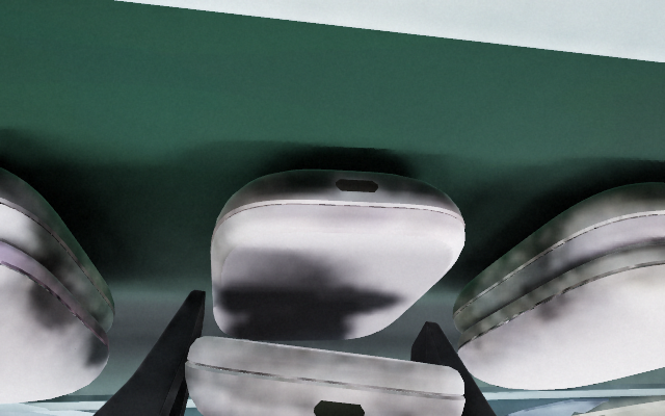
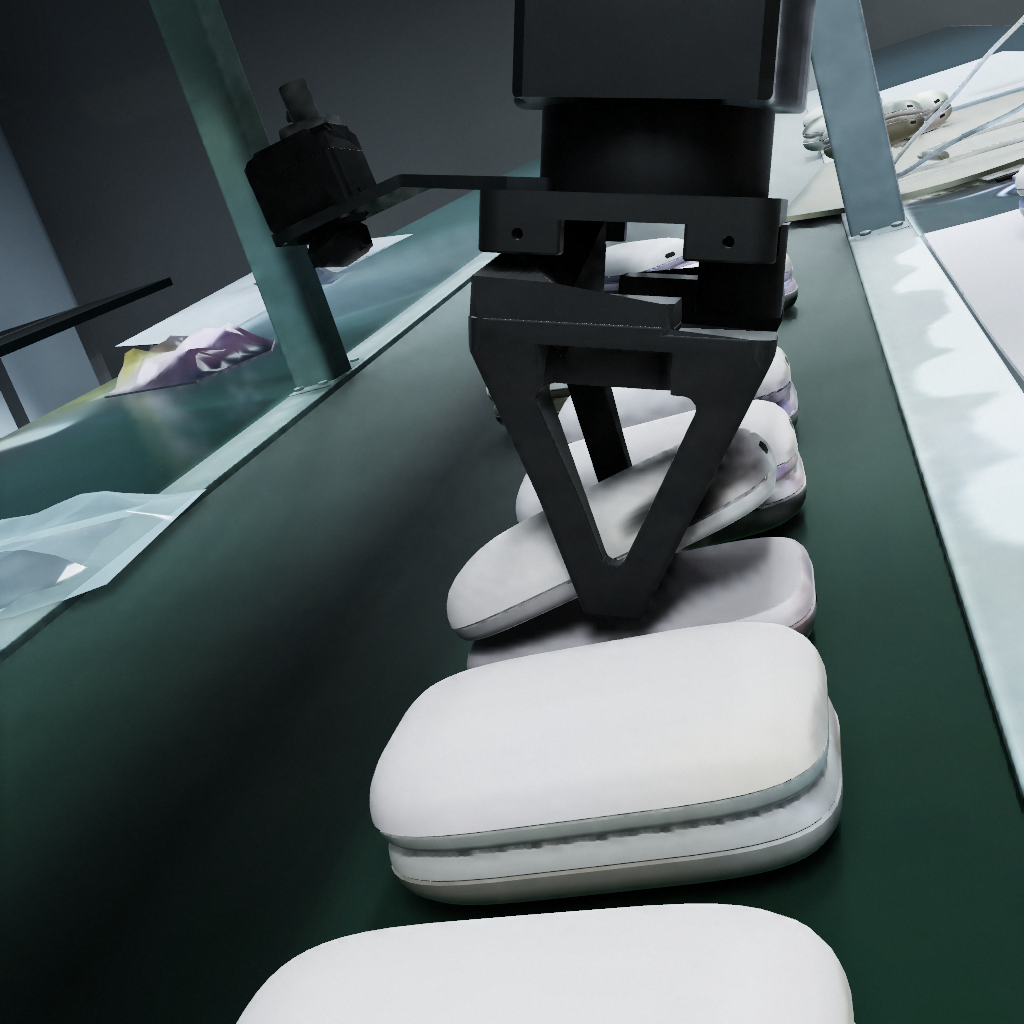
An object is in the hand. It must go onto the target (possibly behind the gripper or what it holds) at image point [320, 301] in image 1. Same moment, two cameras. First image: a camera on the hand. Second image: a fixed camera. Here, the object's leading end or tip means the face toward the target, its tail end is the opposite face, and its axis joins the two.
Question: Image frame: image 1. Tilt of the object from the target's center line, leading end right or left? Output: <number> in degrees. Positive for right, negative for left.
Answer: 9
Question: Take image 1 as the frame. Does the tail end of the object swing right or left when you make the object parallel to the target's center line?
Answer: right
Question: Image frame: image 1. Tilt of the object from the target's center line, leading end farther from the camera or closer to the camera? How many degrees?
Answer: 12° closer
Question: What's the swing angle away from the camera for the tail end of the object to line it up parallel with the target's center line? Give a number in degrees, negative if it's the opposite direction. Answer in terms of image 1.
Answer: -12
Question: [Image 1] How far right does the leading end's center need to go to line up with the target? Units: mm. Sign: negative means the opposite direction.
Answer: 3
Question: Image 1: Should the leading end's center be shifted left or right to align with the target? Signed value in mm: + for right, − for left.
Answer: 3
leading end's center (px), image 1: (311, 348)
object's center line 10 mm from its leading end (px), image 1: (306, 389)
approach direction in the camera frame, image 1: [-0.05, -0.89, 0.45]
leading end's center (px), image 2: (620, 554)
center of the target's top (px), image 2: (633, 598)
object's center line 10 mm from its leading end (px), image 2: (603, 522)
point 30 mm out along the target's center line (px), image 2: (603, 498)
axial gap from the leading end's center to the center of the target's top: 12 mm
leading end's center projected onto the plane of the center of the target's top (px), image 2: (633, 594)
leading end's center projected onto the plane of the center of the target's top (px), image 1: (310, 302)
